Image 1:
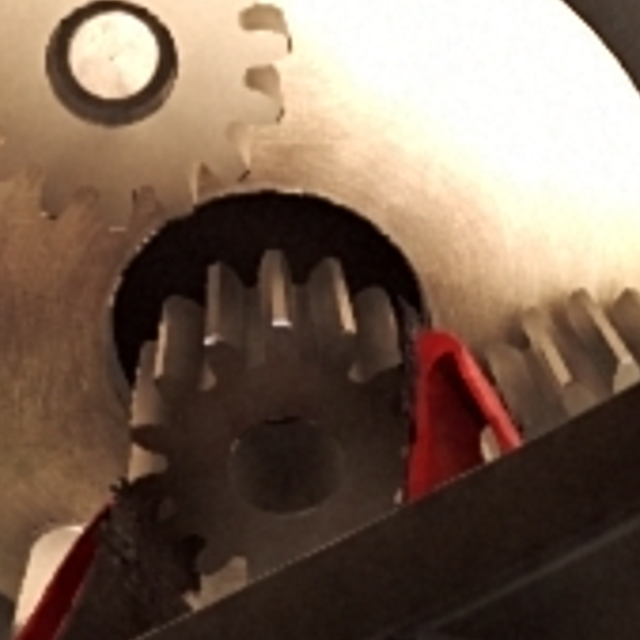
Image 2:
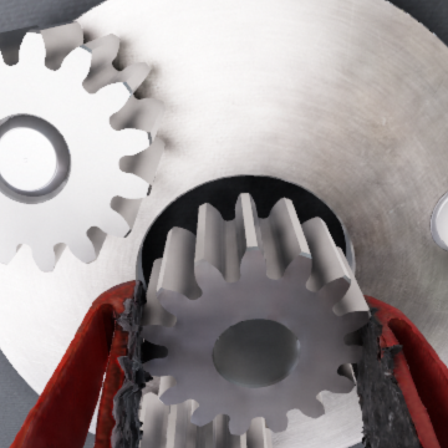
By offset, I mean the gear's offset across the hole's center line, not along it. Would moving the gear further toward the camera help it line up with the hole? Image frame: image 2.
No

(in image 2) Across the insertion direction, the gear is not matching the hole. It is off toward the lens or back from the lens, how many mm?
Toward the lens, 2.7 mm.
